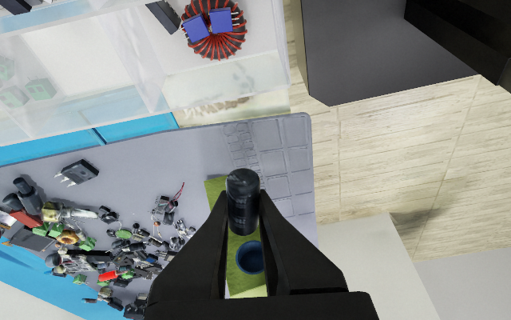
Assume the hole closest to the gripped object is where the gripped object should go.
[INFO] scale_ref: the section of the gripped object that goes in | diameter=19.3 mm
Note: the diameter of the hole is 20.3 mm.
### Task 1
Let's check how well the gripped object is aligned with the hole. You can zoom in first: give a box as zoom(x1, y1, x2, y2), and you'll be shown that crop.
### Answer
zoom(170, 160, 330, 320)
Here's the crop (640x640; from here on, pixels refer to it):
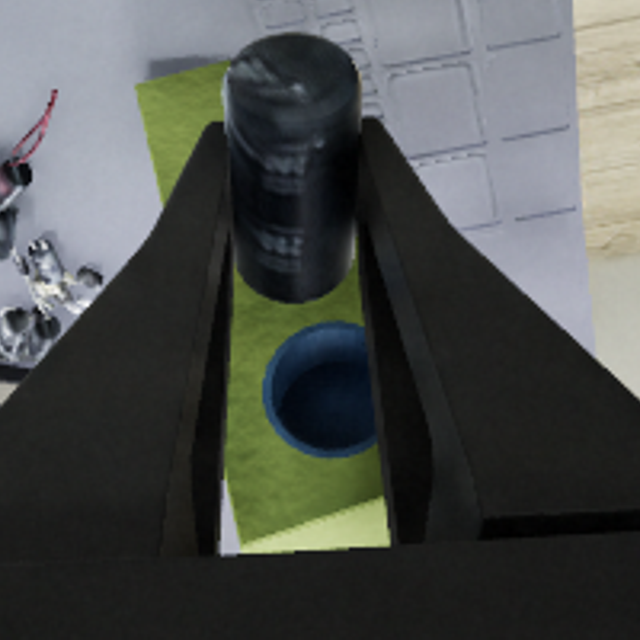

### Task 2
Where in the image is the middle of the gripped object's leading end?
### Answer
(294, 259)

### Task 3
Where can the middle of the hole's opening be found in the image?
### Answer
(333, 386)

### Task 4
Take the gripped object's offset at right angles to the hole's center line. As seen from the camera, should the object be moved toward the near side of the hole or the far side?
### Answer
near

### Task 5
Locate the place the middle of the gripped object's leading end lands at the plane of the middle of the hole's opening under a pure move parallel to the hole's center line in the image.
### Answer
(301, 309)

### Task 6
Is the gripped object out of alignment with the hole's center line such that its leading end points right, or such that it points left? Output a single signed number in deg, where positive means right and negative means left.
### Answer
-4.8

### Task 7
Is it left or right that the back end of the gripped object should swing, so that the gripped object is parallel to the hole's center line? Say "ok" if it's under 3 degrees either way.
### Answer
left

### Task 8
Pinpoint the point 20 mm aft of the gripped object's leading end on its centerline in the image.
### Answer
(292, 174)

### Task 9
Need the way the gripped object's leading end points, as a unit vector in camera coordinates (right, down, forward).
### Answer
[-0.02, 0.77, 0.63]

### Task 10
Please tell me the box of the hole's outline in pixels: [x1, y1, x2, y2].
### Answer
[270, 328, 396, 450]

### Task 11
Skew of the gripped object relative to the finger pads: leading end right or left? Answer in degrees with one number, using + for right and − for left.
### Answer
0.7

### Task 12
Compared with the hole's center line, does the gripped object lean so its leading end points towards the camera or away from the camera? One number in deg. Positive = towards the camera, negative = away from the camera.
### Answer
4.6

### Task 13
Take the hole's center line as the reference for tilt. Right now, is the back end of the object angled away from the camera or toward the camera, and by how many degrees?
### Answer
Away from the camera, 4.6 degrees

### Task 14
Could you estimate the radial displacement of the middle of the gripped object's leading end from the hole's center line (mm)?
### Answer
14.8
